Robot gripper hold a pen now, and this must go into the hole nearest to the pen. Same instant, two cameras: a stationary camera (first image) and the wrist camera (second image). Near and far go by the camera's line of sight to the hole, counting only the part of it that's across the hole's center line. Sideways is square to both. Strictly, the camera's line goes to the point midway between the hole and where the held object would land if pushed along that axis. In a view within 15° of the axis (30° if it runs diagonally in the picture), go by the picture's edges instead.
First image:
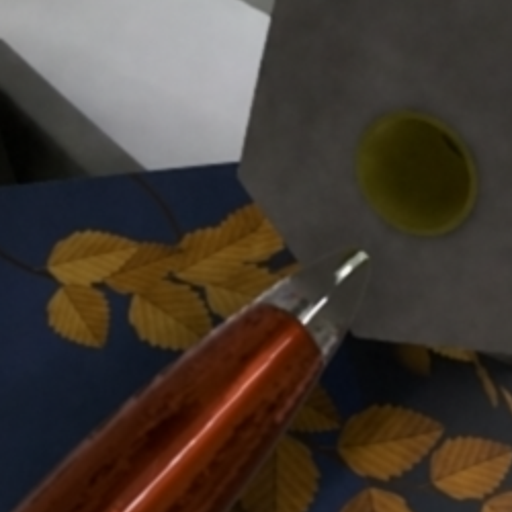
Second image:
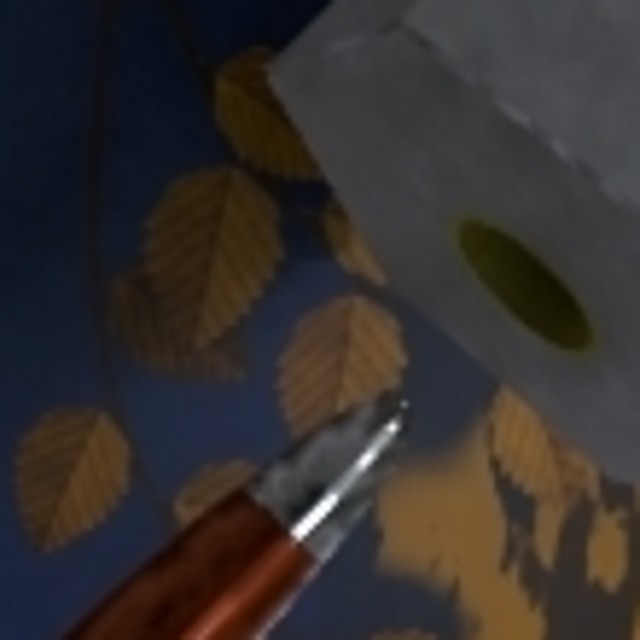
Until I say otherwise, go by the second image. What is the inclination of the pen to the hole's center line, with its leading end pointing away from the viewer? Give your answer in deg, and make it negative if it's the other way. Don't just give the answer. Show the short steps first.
If it were straight, the pen would be seen about 76° from end-on
It's seen about 84° from end-on
Its tail end leans 84 - 76 = 8° away from the viewer, so its leading end points toward the viewer
So: -8
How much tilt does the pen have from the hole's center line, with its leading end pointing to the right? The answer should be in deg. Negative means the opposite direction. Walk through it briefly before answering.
Leading end at (403, 403)
20 mm back along its center line: (241, 562)
If it were straight, that would be at (247, 567)
The difference has a component of 7.9 px to the left
At about 11.49 px/mm, that's 7.9 / 11.49 = 0.7 mm
Its tail end leans asin(0.7 / 20) = 2° that way, so its leading end points to the right
So: 2
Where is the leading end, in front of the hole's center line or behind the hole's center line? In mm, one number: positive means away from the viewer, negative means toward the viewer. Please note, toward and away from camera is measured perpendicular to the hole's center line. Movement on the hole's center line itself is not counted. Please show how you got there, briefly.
The second image: leading end at (403, 403), hole at (524, 287)
The first image: leading end at (358, 258), hole at (414, 175)
Let g be the gap along the axis, d the offset away from the second image's camera, and s the offset to the right in the second image
s ≈ -0.8 mm
In the second image it looks 14.7 mm out along the axis: 0.94 g + 0.33 d = 14.7
In the first image it looks 3.4 mm across the axis (down is positive): 0.72 d + 0.69 s = 3.4
Solving: g = 13.7 mm, d = 5.5 mm
So: 5.5
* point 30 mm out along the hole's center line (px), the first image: (276, 288)
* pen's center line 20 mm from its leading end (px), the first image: (253, 372)
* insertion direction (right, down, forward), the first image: [0.45, -0.36, 0.82]
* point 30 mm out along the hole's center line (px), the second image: (288, 537)
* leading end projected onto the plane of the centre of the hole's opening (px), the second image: (503, 295)
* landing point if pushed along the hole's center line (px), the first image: (409, 212)
